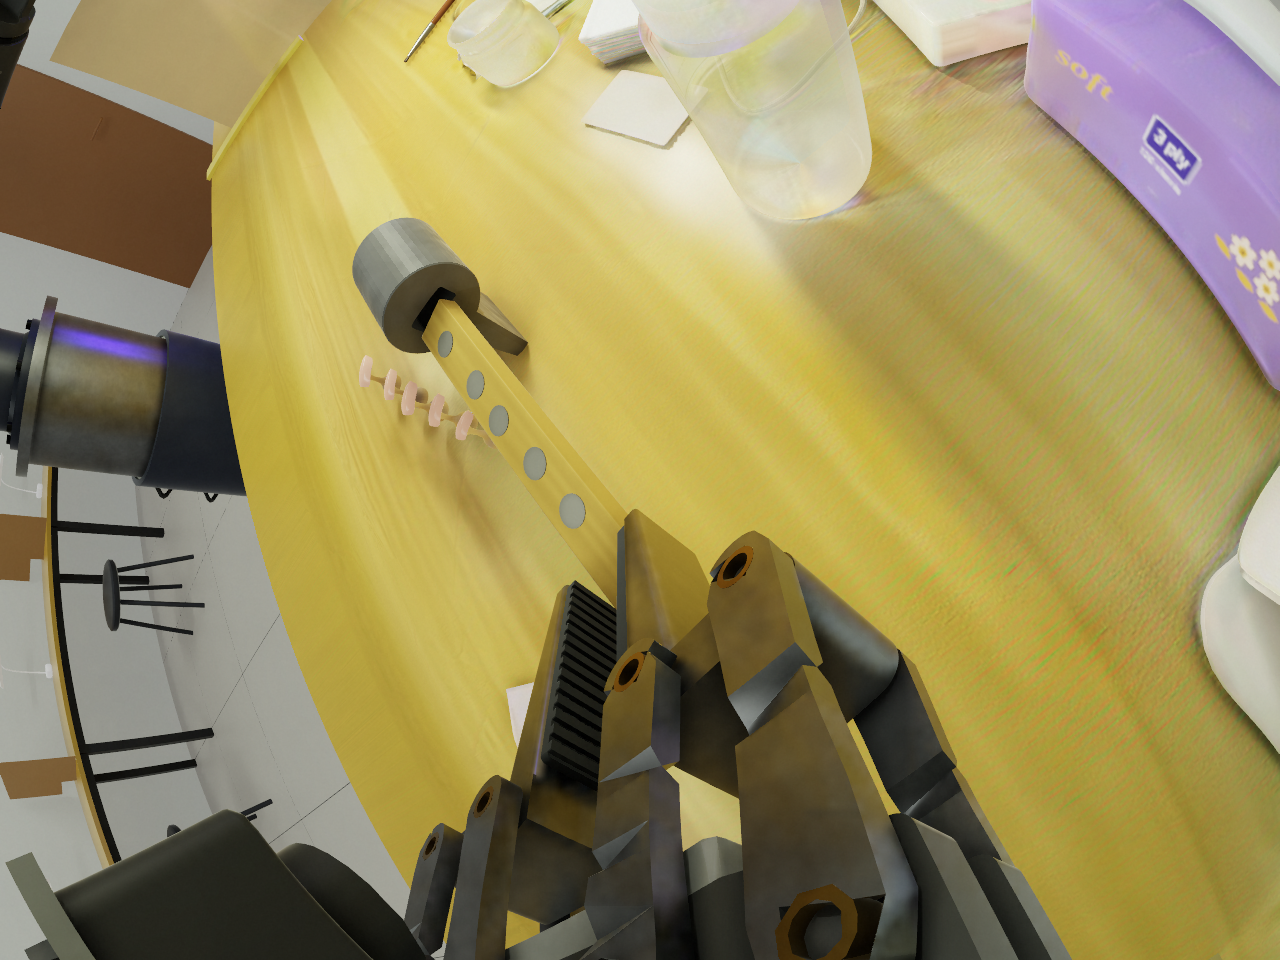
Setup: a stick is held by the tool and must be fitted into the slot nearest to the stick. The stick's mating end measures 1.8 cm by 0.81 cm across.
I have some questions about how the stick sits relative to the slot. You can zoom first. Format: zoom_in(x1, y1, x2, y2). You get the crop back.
zoom_in(370, 230, 560, 420)
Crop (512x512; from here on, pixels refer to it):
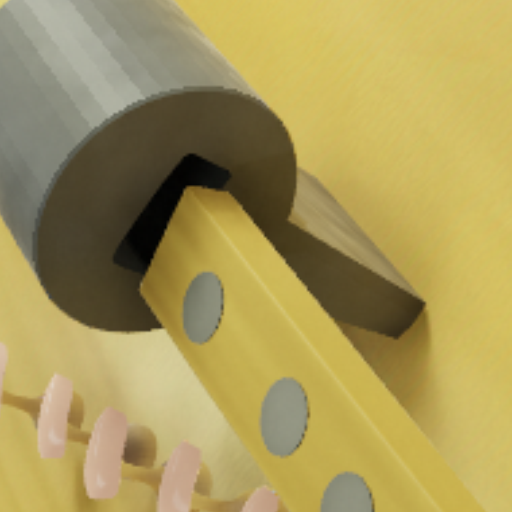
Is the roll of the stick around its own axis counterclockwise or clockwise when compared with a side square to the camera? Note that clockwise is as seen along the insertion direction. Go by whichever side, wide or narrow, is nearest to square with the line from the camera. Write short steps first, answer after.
Across its leading end, its midline runs from (158, 293) to (208, 186)
Square to the camera, that would run from (132, 279) to (234, 202)
So it's rolled about 36° counterclockwise
=> counterclockwise
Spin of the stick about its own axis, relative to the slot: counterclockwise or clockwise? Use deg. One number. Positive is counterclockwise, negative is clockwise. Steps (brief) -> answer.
Across its leading end, its midline runs from (158, 293) to (208, 186)
Matched to the slot, that would run from (147, 290) to (219, 189)
So it's rolled about 13° counterclockwise
=> 13
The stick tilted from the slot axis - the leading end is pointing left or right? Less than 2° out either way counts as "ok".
ok
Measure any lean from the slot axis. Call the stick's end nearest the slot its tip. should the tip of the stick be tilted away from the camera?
no
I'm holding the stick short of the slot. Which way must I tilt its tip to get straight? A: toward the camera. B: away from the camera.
A
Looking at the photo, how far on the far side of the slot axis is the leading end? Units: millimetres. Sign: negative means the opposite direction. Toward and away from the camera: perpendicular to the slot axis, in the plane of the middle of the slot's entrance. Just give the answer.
3.2
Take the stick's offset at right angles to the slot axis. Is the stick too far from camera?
Yes
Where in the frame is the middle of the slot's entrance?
(170, 216)
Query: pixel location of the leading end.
(182, 240)
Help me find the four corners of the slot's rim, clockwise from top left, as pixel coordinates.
(186, 150), (233, 172), (155, 279), (107, 261)
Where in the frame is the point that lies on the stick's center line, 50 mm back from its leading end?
(341, 455)
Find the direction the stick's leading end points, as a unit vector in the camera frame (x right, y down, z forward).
[-0.60, -0.69, 0.41]
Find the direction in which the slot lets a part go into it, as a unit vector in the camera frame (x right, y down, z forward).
[-0.61, -0.70, 0.37]
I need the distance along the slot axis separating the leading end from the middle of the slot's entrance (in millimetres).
2.2 mm
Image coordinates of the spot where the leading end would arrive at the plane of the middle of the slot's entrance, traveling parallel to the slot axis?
(176, 232)
